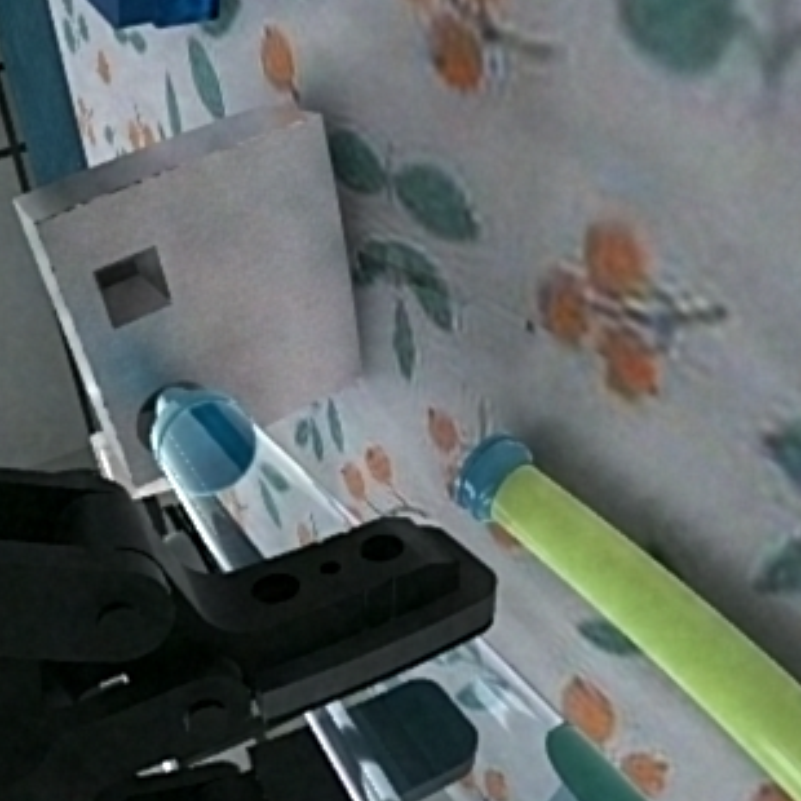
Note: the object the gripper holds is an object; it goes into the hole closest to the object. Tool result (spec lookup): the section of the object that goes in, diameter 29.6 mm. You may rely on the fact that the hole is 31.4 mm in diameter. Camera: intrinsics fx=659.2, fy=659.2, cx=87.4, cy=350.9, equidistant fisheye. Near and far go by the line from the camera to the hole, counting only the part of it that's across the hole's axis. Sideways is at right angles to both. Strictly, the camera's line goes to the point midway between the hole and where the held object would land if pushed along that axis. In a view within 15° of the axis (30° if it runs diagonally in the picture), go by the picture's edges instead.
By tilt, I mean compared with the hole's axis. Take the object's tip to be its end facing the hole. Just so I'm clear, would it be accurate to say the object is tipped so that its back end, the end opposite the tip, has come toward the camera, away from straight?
Yes

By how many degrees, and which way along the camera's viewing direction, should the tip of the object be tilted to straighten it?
15° toward the camera

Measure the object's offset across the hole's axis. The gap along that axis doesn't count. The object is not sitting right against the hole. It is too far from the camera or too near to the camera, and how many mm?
Too near to the camera, by 8 mm.

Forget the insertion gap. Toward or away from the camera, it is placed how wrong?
Too much toward the camera

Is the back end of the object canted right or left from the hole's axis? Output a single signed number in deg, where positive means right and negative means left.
0
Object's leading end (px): [172, 403]
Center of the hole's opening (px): [176, 419]
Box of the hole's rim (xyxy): [136, 381, 214, 455]
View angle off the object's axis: 22°
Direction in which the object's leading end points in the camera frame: [-0.12, -0.22, 0.97]
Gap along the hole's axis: 2 mm
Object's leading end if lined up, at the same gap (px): [177, 421]
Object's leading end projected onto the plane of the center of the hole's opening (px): [171, 401]
